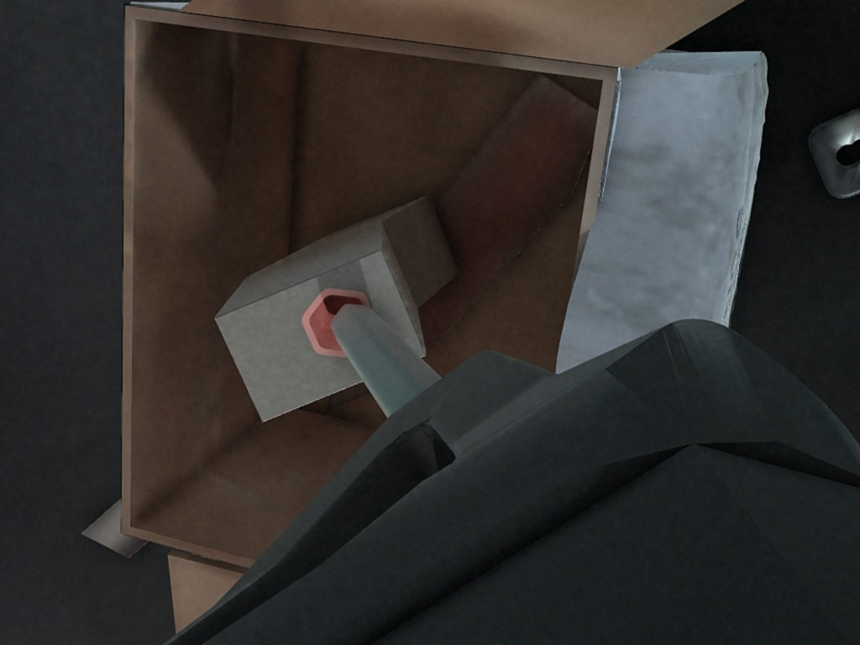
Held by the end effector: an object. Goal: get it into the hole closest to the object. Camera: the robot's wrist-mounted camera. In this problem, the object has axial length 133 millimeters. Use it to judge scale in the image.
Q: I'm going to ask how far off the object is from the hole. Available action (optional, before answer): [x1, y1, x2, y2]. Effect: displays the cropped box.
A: [250, 240, 400, 390]
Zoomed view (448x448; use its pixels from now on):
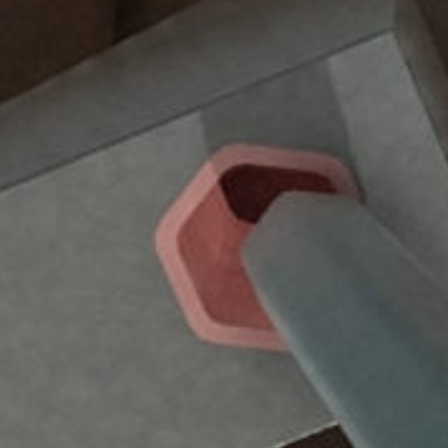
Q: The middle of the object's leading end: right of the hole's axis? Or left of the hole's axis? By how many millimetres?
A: right, 3 mm
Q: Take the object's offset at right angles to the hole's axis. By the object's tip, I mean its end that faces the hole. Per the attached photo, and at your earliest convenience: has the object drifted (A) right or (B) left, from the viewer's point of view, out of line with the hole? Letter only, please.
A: A
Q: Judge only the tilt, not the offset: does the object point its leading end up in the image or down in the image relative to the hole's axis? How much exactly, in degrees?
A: down, 2.1 deg
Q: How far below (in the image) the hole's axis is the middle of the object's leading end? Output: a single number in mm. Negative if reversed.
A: 0
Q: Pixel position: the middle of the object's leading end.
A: [310, 256]
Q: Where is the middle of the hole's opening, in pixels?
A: [269, 248]
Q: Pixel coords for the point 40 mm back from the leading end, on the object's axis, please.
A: [421, 390]
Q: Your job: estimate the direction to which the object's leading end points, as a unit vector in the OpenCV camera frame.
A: [-0.20, -0.16, 0.97]
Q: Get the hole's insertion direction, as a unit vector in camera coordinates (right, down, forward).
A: [-0.05, -0.20, 0.98]
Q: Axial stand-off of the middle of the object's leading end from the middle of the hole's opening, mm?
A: Hard to tell when looking along the axis: about 0 to 4 mm. A side view would settle it.
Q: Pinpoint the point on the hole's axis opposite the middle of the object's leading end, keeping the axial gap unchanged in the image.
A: [268, 253]
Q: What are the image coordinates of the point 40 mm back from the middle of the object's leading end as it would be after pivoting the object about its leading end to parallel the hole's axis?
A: [291, 424]
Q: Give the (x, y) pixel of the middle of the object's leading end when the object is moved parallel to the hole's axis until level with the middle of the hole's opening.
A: [311, 252]
